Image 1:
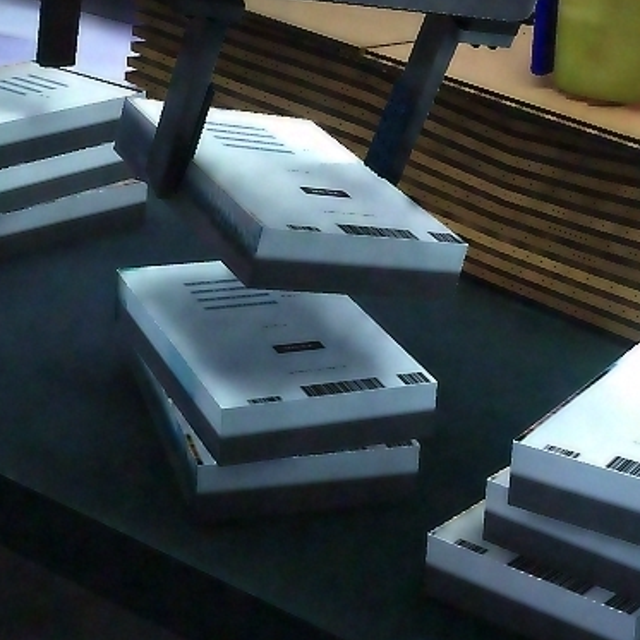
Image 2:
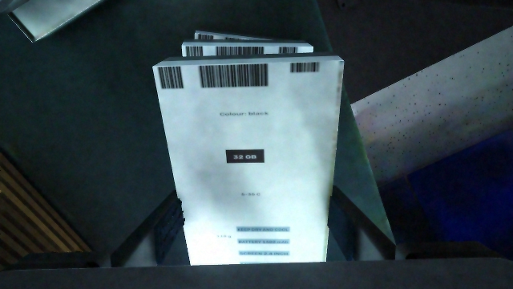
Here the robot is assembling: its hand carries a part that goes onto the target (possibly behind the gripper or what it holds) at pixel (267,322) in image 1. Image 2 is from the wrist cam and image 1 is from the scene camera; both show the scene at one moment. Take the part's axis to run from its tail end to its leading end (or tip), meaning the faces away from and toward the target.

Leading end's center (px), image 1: (275, 222)
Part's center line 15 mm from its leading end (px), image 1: (284, 188)
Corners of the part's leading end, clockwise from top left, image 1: (112, 149), (297, 169), (453, 301), (247, 288)
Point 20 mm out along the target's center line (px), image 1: (270, 277)
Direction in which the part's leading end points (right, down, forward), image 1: [-0.28, 0.93, 0.22]
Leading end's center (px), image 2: (255, 177)
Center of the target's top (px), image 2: (247, 147)
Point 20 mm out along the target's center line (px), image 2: (250, 160)
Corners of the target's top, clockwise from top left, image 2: (180, 44), (314, 45), (293, 217), (196, 224)
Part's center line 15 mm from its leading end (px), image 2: (254, 191)
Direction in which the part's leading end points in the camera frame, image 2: [0.05, -0.44, 0.90]
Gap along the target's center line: 45.7 mm
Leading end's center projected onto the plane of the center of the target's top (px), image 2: (247, 143)
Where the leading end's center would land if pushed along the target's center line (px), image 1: (270, 325)
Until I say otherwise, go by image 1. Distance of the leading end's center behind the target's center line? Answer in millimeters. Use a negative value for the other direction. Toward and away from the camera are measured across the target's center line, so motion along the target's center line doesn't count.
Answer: -3.4
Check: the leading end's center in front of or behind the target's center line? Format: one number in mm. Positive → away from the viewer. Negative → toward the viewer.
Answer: -3.4
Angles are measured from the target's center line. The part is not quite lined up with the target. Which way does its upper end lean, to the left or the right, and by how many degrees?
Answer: To the right, 11°
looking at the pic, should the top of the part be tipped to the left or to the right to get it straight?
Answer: left
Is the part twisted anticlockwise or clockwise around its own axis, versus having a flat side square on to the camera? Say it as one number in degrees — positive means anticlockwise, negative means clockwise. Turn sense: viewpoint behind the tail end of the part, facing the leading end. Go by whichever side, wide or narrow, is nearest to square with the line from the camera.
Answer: 27
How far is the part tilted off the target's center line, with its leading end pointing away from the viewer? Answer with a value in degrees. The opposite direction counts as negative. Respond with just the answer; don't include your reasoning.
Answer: -1
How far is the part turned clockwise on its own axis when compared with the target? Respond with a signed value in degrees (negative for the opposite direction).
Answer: -4
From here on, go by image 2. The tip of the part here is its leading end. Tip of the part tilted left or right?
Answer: Right
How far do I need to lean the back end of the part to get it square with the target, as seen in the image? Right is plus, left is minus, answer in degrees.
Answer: 10°
